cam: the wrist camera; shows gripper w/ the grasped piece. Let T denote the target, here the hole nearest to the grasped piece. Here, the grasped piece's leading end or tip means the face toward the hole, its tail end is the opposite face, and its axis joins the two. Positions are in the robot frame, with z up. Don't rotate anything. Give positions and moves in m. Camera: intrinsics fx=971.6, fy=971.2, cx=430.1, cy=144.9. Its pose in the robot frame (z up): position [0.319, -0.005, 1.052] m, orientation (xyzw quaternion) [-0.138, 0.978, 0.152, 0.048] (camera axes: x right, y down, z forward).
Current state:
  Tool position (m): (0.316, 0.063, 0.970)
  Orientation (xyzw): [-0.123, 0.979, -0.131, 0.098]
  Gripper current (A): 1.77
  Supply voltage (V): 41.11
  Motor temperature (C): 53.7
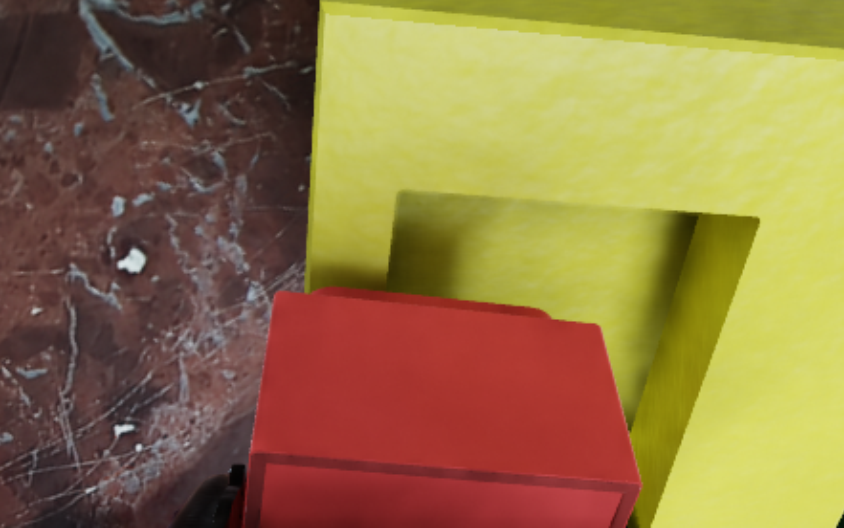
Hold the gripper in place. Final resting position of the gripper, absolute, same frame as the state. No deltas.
(0.316, 0.063, 0.970)

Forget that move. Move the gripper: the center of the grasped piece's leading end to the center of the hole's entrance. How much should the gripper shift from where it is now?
(-0.013, -0.008, -0.003)
